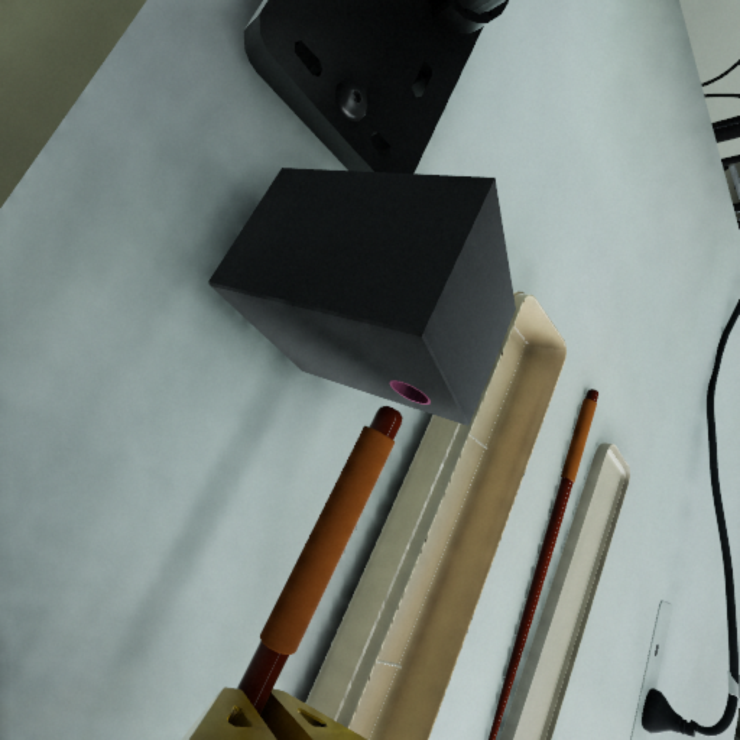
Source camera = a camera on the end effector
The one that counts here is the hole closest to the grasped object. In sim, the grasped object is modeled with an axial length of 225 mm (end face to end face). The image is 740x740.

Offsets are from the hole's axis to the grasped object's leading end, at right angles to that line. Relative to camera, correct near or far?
Far
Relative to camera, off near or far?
Near
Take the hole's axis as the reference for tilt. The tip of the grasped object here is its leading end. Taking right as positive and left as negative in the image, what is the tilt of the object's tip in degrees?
2°
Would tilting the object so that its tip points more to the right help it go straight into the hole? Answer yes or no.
no
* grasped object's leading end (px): (393, 409)
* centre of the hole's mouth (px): (410, 392)
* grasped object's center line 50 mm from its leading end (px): (298, 599)
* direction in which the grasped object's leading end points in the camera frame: [0.45, -0.85, 0.27]
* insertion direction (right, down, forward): [0.42, -0.86, 0.28]
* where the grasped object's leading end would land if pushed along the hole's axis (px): (403, 386)
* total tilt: 2°
